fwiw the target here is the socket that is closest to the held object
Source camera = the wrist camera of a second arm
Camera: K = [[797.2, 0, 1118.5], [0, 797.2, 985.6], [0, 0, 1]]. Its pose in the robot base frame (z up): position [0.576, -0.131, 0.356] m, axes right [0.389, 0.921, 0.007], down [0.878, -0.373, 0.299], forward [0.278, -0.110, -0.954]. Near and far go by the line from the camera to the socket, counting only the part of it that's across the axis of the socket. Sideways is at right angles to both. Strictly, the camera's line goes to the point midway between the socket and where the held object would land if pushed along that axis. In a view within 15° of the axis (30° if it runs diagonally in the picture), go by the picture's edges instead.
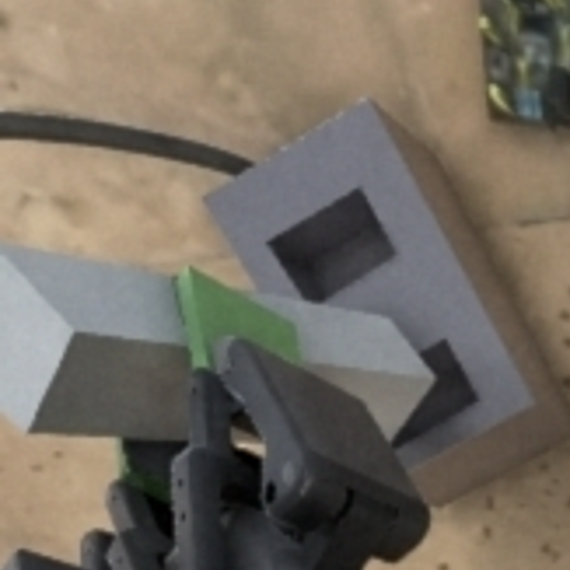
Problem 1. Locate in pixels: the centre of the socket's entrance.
[418, 395]

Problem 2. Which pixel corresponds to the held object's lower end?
[385, 387]

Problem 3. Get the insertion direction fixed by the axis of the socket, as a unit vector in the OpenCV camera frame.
[-0.01, -0.30, 0.95]

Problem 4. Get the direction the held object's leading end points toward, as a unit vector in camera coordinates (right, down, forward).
[0.13, -0.53, 0.84]

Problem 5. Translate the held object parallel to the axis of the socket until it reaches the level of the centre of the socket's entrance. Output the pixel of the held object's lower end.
[410, 399]

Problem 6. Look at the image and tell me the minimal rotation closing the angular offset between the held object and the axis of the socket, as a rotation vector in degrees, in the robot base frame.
[-13, -10, 0]

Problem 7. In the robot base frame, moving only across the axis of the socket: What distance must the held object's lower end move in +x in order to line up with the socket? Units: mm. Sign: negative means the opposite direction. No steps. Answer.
0

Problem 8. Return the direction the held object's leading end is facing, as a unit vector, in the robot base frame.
[-0.18, 0.22, -0.96]

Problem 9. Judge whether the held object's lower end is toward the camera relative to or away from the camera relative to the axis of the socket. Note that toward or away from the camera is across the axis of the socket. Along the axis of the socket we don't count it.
Away

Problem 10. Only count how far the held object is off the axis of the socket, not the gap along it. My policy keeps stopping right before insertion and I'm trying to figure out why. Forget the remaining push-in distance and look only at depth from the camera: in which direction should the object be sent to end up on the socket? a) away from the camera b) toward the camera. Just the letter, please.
b

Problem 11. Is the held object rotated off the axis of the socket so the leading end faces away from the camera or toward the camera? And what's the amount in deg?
Toward, 1°

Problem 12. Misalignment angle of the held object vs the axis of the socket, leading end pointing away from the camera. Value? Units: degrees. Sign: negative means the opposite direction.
-1

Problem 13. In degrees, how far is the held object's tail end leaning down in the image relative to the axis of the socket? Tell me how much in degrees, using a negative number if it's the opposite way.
17

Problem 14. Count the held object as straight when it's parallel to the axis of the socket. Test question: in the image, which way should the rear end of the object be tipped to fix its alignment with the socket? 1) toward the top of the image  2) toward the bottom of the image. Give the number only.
1

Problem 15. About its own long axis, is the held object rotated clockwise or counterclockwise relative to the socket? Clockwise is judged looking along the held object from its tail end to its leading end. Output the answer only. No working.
Counterclockwise
